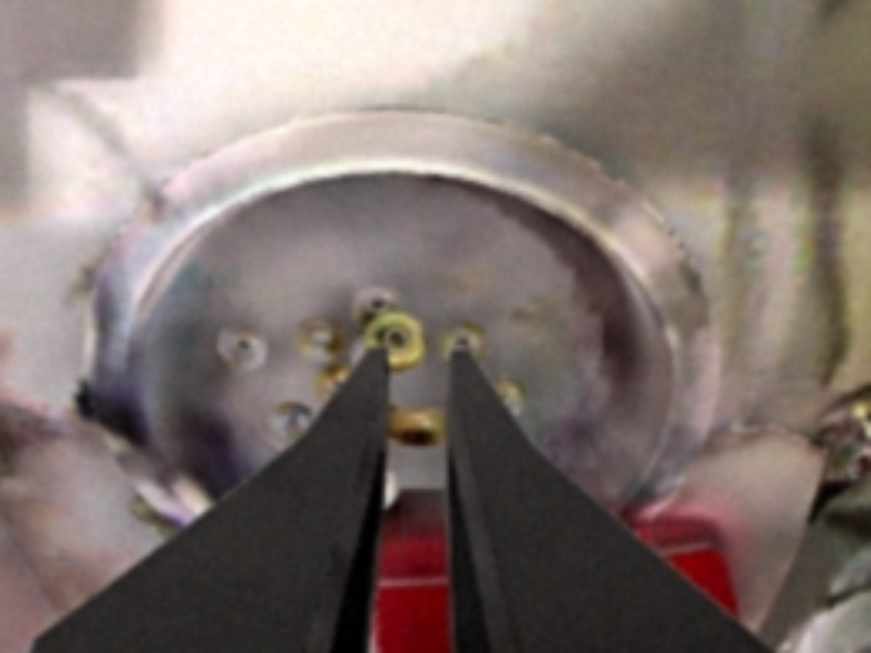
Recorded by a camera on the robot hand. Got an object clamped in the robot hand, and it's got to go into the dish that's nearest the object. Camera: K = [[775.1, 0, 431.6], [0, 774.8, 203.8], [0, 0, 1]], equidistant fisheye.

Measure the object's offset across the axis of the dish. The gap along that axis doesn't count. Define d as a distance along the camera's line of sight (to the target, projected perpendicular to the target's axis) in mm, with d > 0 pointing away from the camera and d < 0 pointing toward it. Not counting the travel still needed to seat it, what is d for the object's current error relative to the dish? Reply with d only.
-5.0
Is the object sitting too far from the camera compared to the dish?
No
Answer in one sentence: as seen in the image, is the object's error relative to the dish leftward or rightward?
Its error is rightward.
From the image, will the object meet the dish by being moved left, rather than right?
Yes
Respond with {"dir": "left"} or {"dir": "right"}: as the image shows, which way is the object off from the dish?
{"dir": "right"}
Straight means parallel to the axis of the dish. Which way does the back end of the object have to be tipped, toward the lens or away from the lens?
Toward the lens
